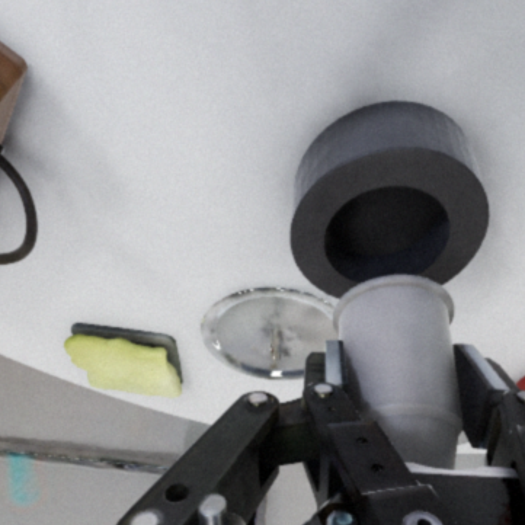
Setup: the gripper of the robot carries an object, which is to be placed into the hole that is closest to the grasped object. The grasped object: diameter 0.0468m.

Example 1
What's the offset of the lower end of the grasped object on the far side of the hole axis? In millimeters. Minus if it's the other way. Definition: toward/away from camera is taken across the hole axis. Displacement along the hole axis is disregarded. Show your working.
Leading end at [391, 314], hole at [385, 241]
Gap along the axis ≈ 27.8 mm
Pushed straight in, it lands at [386, 264]
Its miss has a component of 23.4 px further from the camera
Scale that way ≈ 1.8 px/mm
Offset = 23.4 / 1.8 = 13.0 mm
Final answer: 13.0
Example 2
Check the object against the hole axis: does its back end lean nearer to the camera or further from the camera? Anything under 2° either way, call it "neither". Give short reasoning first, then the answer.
Leading end at [391, 314]
50 mm back along its center line: [400, 428]
If it were straight, that would be at [402, 427]
The difference has a component of 0.7 px further from the camera
At about 1.27 px/mm, that's 0.7 / 1.27 = 0.6 mm
Its back end leans asin(0.6 / 50) = 1° that way, so its leading end points nearer to the camera
Final answer: neither
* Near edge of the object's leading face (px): [387, 272]
